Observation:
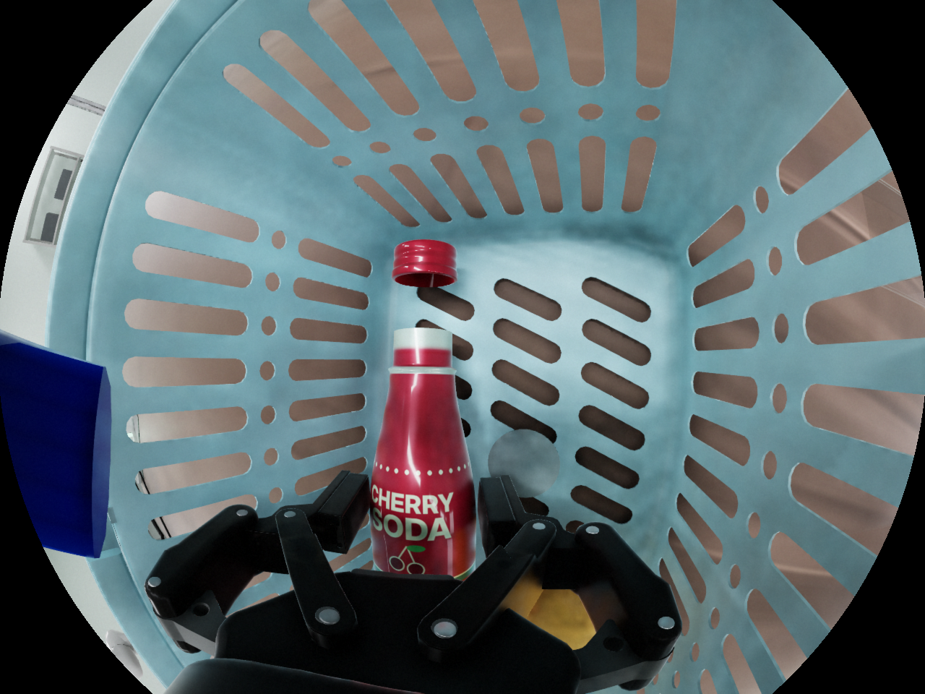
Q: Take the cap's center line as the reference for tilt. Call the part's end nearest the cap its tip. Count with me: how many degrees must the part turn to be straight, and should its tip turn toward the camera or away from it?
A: 4.6 degrees, toward the camera.
